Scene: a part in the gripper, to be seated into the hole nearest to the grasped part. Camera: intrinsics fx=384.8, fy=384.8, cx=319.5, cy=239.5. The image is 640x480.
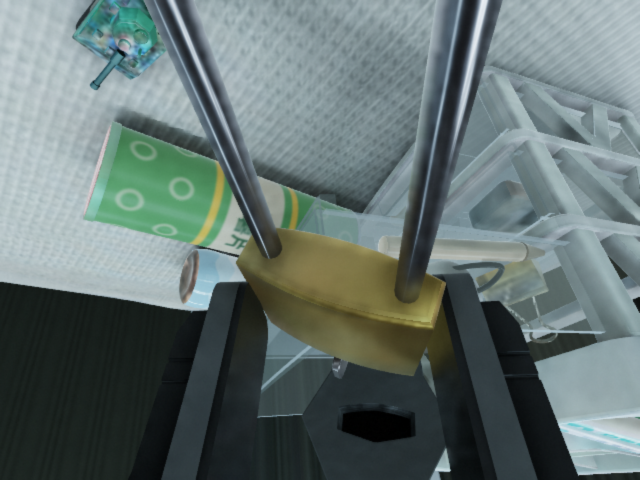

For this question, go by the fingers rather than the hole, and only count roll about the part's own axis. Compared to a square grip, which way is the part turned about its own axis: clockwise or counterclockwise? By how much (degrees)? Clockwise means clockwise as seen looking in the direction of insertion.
22° clockwise

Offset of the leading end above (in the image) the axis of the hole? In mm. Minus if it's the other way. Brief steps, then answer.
Leading end at (347, 355), hole at (375, 422)
Gap along the axis ≈ 114.0 mm
Pushed straight in, it lands at (361, 407)
Its miss has a component of 14.9 px up in the image
Scale that way ≈ 2.04 px/mm
Offset = 14.9 / 2.04 = 7.3 mm
Answer: +7.3

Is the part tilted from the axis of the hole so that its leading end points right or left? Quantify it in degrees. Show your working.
Leading end at (347, 355)
50 mm back along its center line: (335, 278)
If it were straight, that would be at (328, 285)
The difference has a component of 7.2 px right
At about 5.53 px/mm, that's 7.2 / 5.53 = 1.3 mm
Its back end leans asin(1.3 / 50) = 1° that way, so its leading end points left
Answer: 1° left

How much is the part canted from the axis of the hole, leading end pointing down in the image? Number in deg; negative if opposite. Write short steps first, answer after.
Leading end at (347, 355)
50 mm back along its center line: (335, 278)
If it were straight, that would be at (328, 285)
The difference has a component of 6.6 px up in the image
At about 5.08 px/mm, that's 6.6 / 5.08 = 1.3 mm
Its back end leans asin(1.3 / 50) = 1° that way, so its leading end points down in the image
Answer: +1

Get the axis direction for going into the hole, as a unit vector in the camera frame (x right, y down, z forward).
[0.13, 0.51, 0.85]

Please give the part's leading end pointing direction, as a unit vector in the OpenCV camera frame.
[0.10, 0.53, 0.84]

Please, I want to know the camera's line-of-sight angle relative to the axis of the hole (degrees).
5
